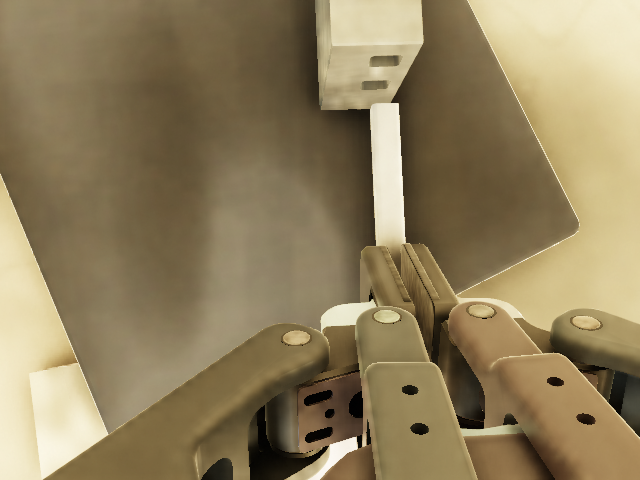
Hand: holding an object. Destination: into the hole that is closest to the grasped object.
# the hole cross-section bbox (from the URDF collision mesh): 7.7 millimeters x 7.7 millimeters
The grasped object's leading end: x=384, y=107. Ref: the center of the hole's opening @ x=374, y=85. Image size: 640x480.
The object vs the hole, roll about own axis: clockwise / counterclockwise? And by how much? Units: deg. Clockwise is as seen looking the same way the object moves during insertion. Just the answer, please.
0°

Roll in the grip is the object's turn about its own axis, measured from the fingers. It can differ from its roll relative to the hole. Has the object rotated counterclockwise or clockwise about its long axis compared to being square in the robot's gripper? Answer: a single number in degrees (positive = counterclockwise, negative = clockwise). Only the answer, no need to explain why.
+1

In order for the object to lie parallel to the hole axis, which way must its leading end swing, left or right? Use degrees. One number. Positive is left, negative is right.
0
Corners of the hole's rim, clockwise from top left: x=362, y=80, x=391, y=80, x=386, y=89, x=358, y=89
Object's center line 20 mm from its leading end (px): x=387, y=181
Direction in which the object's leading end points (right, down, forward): [-0.04, -1.00, 0.09]
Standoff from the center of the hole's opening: 6 mm
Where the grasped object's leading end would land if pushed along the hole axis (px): x=382, y=84
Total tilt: 0°
